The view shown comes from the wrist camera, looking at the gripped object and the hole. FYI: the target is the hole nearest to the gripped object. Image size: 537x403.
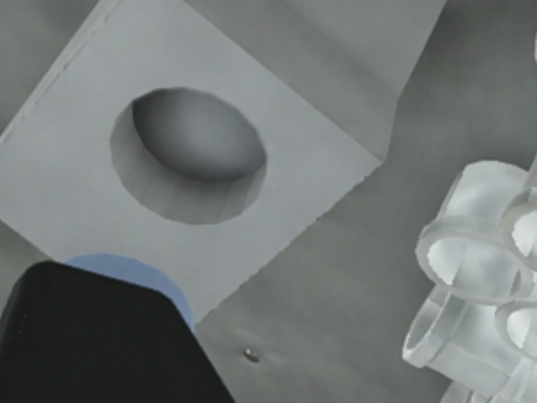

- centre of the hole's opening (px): [187, 158]
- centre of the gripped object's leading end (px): [114, 314]
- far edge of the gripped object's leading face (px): [89, 368]
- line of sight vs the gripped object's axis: 44°
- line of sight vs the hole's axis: 35°
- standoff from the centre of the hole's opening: 3.5 cm
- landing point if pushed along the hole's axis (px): [195, 136]
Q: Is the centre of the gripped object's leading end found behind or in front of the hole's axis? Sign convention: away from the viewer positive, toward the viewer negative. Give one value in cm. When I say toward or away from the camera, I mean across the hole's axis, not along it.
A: -0.4
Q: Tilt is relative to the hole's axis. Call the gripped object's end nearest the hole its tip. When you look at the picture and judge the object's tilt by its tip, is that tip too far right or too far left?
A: The tip is too far left.
